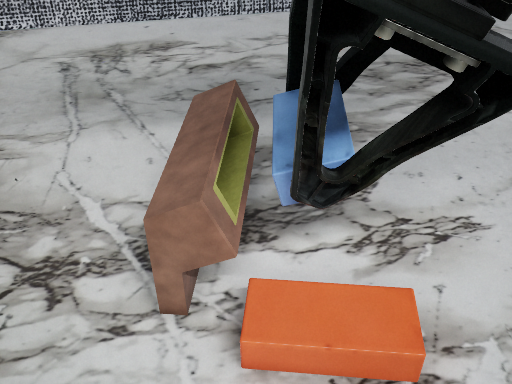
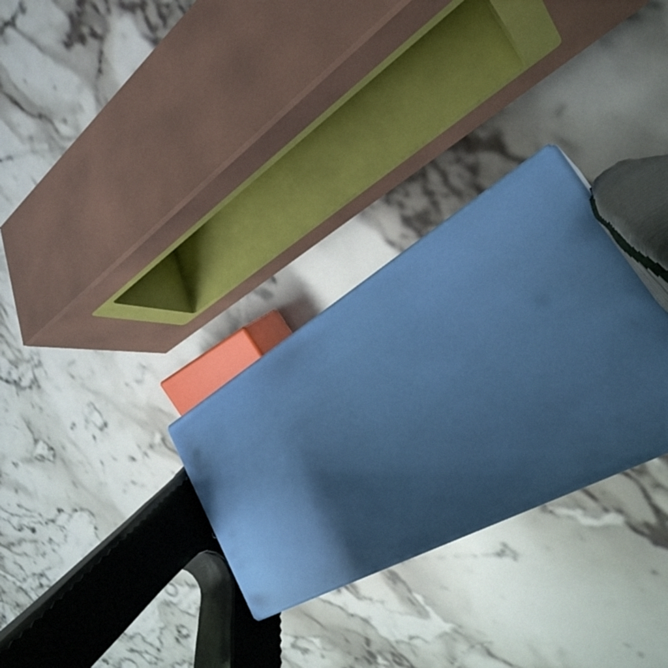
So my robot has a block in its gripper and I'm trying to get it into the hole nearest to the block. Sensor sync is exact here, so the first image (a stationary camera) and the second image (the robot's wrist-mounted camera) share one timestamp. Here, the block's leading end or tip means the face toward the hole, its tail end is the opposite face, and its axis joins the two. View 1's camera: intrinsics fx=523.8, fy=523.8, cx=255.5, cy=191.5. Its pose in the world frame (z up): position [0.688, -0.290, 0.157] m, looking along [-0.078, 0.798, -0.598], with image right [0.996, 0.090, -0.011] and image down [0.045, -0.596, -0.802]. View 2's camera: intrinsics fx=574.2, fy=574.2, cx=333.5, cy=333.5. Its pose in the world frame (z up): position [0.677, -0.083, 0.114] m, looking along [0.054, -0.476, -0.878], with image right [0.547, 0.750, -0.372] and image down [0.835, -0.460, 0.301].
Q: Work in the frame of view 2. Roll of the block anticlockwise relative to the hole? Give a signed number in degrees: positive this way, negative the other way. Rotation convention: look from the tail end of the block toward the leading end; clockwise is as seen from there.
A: 1
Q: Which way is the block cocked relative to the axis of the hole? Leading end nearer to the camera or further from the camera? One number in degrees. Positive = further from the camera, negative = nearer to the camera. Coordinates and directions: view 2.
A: -7
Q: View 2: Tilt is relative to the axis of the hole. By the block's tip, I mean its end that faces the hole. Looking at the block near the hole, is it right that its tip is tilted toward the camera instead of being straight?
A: Yes
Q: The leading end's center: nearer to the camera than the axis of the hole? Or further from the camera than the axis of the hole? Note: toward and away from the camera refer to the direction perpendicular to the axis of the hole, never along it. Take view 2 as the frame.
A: further
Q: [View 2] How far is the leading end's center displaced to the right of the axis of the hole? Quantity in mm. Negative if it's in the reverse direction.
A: 0.3
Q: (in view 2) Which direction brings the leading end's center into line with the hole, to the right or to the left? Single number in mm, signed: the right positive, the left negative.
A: -0.3
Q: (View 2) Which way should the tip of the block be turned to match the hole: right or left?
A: Right
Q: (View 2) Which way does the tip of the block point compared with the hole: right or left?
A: Left
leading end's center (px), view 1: x=276, y=145
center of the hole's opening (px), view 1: x=236, y=154
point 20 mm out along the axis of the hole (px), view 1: x=282, y=138
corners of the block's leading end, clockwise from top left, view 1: x=272, y=94, x=281, y=123, x=281, y=207, x=271, y=174
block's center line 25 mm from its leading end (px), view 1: x=340, y=131
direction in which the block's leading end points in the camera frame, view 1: [-0.96, 0.20, 0.19]
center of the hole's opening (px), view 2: x=297, y=195
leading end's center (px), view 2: x=346, y=311
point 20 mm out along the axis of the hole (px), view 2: x=351, y=330
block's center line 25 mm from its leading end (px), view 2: x=449, y=495
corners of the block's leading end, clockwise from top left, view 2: x=163, y=427, x=552, y=138, x=576, y=166, x=232, y=408
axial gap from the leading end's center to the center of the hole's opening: 16.8 mm
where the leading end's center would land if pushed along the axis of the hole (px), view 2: x=302, y=202
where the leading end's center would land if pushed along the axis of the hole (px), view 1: x=238, y=158
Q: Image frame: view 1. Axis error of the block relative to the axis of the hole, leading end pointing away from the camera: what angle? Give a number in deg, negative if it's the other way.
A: -7
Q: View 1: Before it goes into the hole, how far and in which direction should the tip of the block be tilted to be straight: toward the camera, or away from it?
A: 7° away from the camera
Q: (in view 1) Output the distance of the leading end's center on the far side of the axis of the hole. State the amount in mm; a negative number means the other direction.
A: 0.3
